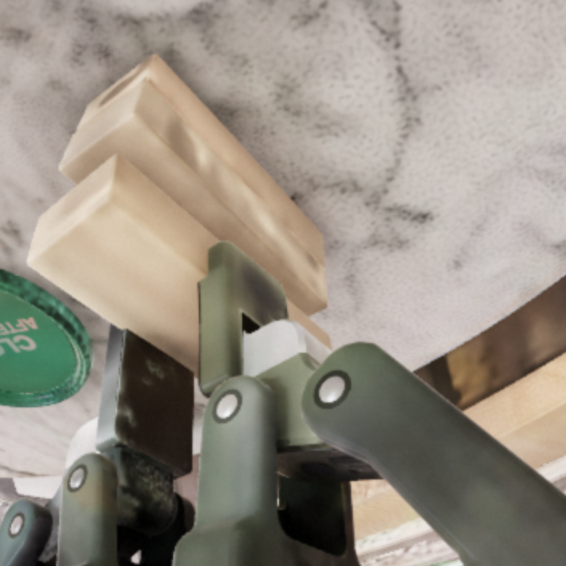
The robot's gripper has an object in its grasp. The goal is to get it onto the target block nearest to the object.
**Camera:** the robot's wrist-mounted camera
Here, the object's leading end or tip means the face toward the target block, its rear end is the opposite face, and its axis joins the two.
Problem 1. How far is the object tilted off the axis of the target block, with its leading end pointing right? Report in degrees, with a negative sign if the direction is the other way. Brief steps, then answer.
Leading end at [197, 283]
10 mm back along its center line: [198, 315]
If it were straight, that would be at [193, 316]
The difference has a component of 4.6 px right
At about 4.54 px/mm, that's 4.6 / 4.54 = 1.0 mm
Its rear end leans asin(1.0 / 10) = 6° that way, so its leading end points left
Final answer: -6

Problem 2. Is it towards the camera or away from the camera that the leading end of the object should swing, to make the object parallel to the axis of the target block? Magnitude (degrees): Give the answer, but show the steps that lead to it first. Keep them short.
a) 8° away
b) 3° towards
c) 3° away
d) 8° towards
If it were straight, the object would be seen about 48° from end-on
It's seen about 45° from end-on
Its rear end leans 48 - 45 = 3° towards the camera, so its leading end points away from the camera
Final answer: b

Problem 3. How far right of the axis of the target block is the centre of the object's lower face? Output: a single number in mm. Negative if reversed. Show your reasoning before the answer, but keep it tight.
Leading end at [197, 283], target block at [203, 245]
Gap along the axis ≈ 11.0 mm
Pushed straight on, it lands at [202, 249]
Its miss has a component of 0.6 px left
Scale that way ≈ 4.11 px/mm
Offset = 0.6 / 4.11 = 0.1 mm
Final answer: -0.1

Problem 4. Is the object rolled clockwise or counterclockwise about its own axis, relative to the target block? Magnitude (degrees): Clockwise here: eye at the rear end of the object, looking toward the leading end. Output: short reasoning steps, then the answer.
Across its leading end, its midline runs from [159, 307] to [239, 256]
Matched to the target block, that would run from [158, 306] to [240, 257]
So it's rolled about 1° counterclockwise
Final answer: 1° counterclockwise

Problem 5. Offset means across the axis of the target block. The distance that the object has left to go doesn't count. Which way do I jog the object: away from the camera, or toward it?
toward

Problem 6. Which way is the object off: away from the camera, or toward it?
away
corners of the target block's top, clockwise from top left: [53, 169], [133, 110], [331, 308], [254, 341]
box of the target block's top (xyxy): [53, 110, 331, 341]
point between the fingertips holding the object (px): [198, 297]
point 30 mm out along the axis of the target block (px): [190, 344]
